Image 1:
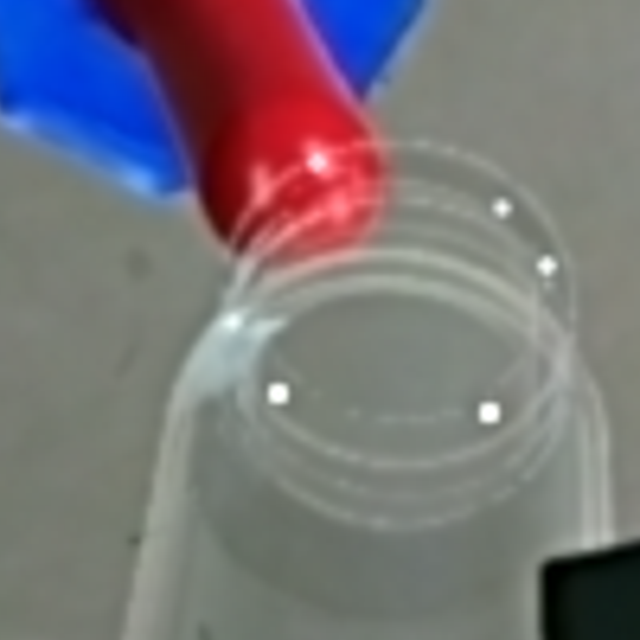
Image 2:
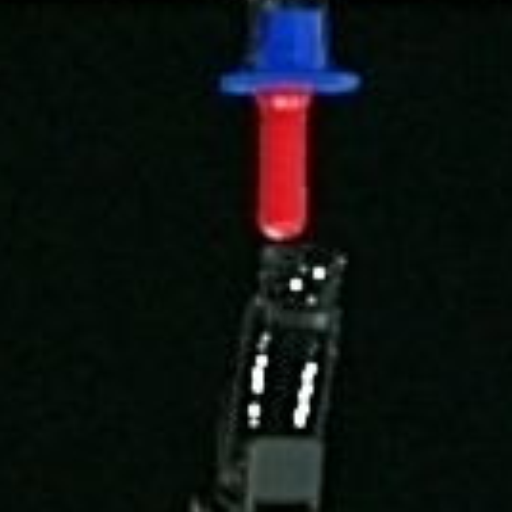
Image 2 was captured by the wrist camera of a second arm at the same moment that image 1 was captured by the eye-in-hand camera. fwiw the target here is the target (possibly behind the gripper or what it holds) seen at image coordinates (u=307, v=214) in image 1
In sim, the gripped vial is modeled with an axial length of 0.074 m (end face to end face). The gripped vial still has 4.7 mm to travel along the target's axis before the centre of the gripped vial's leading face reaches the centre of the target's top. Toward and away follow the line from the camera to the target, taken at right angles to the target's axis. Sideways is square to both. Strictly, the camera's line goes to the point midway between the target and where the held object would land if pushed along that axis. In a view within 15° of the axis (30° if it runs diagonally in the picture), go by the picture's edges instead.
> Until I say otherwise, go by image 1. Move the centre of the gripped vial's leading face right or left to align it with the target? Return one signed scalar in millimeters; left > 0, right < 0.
3.1

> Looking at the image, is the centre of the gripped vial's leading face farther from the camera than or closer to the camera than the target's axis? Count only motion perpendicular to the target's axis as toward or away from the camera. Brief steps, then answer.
Image 1: leading end at (399, 295), target at (307, 214)
Image 2: leading end at (302, 253), target at (281, 236)
Let g be the gap along the axis, d the offset away from image 1's camera, and s the offset to the right in image 1
s ≈ 3.1 mm
In image 1 it looks 7.3 mm out along the axis: 0.5 g + 0.87 d - 0.02 s = 7.3
In image 2 it looks 4.8 mm out along the axis: 1.0 g + 0.03 s = 4.8
Solving: g = 4.7 mm, d = 5.8 mm
Answer: farther

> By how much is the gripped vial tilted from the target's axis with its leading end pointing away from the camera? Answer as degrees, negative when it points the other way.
6

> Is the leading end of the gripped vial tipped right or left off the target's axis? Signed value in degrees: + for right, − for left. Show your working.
Leading end at (399, 295)
30 mm back along its center line: (380, 559)
If it were straight, that would be at (527, 546)
The difference has a component of 137.8 px left
At about 17.33 px/mm, that's 137.8 / 17.33 = 8.0 mm
Its tail end leans asin(8.0 / 30) = 15° that way, so its leading end points right
Answer: 15
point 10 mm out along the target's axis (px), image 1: (342, 287)
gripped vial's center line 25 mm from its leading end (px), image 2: (289, 334)
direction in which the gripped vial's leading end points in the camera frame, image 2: [0.08, -0.95, -0.31]
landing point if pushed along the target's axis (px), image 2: (303, 237)
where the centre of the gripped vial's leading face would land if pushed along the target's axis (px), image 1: (382, 261)
